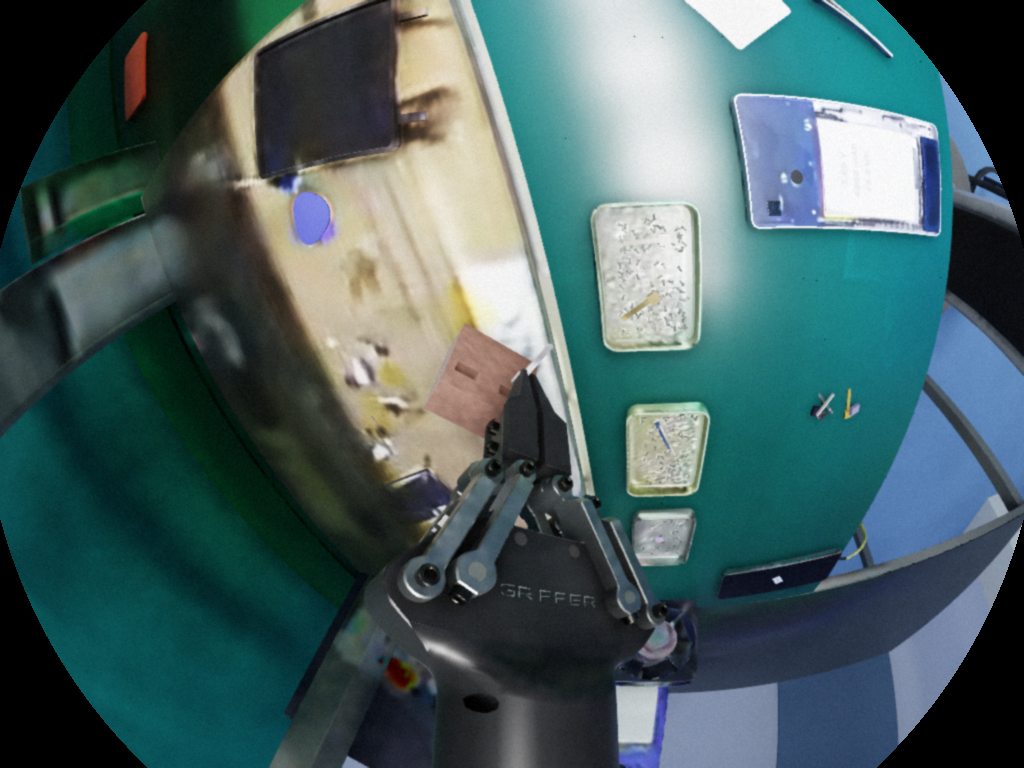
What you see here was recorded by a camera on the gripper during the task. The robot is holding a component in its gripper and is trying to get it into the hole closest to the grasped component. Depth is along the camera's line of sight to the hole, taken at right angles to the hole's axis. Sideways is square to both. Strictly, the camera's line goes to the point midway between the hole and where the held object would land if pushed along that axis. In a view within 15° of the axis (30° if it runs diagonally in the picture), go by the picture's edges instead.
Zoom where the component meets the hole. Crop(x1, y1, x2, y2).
crop(490, 330, 590, 430)
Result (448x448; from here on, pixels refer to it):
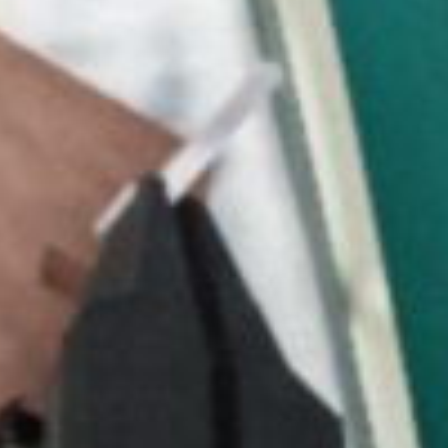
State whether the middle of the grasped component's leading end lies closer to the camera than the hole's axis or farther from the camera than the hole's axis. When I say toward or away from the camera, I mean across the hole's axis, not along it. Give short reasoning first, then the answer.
Leading end at (122, 243), hole at (86, 286)
Gap along the axis ≈ 3.8 mm
Pushed straight in, it lands at (105, 264)
Its miss has a component of 28.9 px farther from the camera
Scale that way ≈ 5.36 px/mm
Offset = 28.9 / 5.36 = 5.4 mm
Answer: Farther
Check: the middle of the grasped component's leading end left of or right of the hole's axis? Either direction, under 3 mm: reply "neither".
neither
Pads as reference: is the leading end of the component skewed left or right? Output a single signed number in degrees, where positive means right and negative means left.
-1
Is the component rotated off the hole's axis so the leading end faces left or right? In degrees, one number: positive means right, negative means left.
-1
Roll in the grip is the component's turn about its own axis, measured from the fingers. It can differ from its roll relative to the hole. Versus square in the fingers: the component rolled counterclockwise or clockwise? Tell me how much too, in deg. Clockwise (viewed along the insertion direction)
Can't tell exactly from this view: probably between 2° clockwise and 26° counterclockwise. A closer look or another angle would help.
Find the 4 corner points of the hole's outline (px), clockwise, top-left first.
(46, 242), (132, 289), (126, 330), (37, 282)
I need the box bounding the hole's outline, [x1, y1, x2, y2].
[37, 242, 132, 330]
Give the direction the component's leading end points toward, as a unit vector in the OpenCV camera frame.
[-0.54, 0.63, 0.56]
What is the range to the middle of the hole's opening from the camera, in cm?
18.0 cm
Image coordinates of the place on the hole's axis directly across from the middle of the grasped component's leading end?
(104, 265)
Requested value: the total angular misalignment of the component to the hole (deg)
2°
